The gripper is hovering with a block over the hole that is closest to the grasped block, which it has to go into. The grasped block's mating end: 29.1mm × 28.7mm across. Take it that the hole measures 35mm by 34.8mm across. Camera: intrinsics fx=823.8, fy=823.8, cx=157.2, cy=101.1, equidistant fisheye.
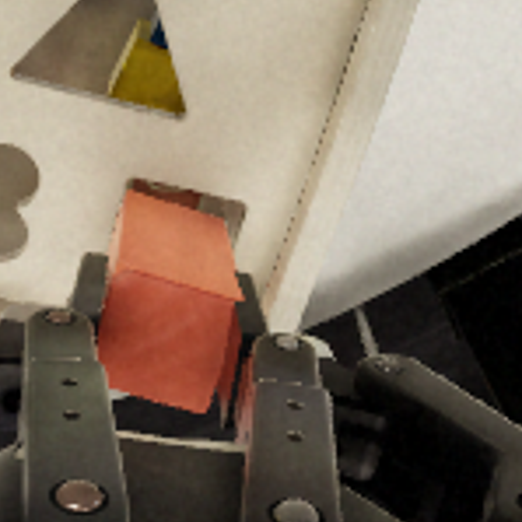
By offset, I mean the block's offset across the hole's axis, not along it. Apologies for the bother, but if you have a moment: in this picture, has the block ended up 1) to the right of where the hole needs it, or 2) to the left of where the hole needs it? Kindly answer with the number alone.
2

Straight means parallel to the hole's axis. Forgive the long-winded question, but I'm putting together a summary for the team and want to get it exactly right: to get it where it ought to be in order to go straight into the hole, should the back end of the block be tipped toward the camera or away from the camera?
Away

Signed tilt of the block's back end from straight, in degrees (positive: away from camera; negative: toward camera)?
-11°

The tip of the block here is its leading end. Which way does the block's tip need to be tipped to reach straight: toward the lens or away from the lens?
Toward the lens, by 11°.

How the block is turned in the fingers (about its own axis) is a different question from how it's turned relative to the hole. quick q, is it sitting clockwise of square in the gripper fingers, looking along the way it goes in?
yes

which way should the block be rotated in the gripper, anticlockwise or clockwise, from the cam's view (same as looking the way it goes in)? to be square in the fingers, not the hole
anticlockwise

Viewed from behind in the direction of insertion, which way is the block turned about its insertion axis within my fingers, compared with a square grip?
Clockwise
